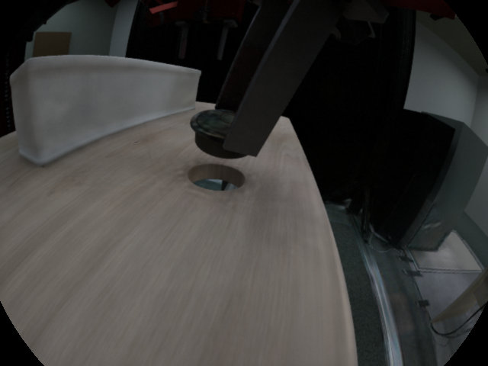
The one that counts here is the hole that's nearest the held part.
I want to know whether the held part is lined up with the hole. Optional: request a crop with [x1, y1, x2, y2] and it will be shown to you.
[170, 90, 280, 200]
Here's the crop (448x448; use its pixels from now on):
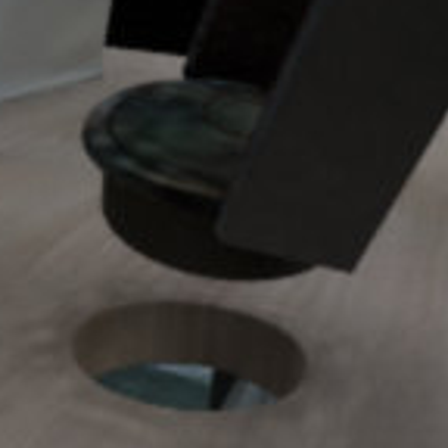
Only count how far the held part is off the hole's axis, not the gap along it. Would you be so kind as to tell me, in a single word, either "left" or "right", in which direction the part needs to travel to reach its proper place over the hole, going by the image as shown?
left
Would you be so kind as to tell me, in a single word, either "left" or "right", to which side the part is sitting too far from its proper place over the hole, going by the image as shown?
right
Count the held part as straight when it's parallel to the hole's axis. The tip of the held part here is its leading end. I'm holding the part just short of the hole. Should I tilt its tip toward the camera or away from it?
Toward the camera.
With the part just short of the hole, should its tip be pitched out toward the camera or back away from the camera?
Out toward the camera
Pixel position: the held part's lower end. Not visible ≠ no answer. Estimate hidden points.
(222, 209)
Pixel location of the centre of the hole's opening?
(190, 347)
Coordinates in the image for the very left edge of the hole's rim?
(72, 334)
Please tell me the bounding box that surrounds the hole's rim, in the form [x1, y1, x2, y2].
[71, 299, 306, 410]
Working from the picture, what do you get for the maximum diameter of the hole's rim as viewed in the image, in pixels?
236 px
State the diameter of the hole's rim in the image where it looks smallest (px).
108 px
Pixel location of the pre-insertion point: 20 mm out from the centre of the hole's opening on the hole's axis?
(201, 247)
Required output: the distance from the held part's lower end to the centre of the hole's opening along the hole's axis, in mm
27 mm
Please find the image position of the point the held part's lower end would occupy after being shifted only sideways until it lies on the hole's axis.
(206, 207)
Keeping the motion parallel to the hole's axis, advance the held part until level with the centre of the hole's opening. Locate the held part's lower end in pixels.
(204, 348)
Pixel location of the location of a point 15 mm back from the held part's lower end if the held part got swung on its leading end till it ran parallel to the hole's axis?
(234, 125)
